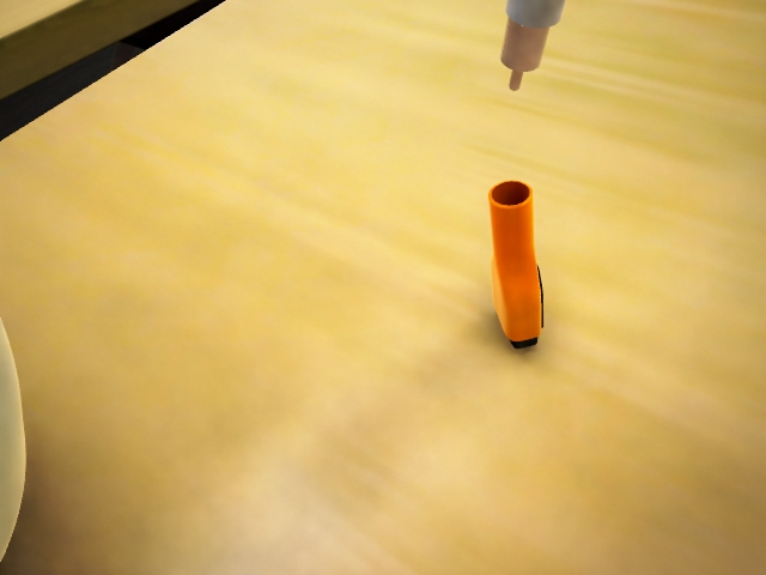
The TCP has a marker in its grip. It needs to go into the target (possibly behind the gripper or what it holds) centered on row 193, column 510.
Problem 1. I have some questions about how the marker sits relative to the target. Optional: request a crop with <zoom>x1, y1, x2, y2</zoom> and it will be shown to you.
<zoom>320, 0, 680, 360</zoom>
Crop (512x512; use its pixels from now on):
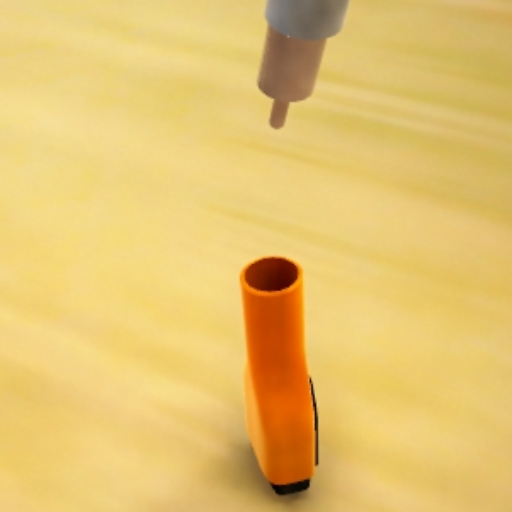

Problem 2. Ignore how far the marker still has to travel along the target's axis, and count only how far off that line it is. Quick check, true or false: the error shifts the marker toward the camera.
True

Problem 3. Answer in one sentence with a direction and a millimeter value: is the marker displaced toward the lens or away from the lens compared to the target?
It is displaced 2.9 mm toward the lens.

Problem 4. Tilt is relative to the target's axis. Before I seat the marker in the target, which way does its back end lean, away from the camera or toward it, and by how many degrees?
Toward the camera, by 7 degrees.

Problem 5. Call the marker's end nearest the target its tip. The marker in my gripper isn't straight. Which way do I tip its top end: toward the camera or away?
Away from the camera.

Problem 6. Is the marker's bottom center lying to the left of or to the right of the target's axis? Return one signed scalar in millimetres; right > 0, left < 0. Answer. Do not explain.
+1.8

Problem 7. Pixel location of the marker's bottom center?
[275, 127]

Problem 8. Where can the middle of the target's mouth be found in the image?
[271, 274]

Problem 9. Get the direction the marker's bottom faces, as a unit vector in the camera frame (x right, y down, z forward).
[-0.03, 0.58, 0.81]

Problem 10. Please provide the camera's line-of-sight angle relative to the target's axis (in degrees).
51°

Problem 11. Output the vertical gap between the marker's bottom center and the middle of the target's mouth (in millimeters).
29.0 mm

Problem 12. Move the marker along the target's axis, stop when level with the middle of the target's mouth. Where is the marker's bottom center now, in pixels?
[282, 285]

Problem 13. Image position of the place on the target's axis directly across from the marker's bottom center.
[262, 118]
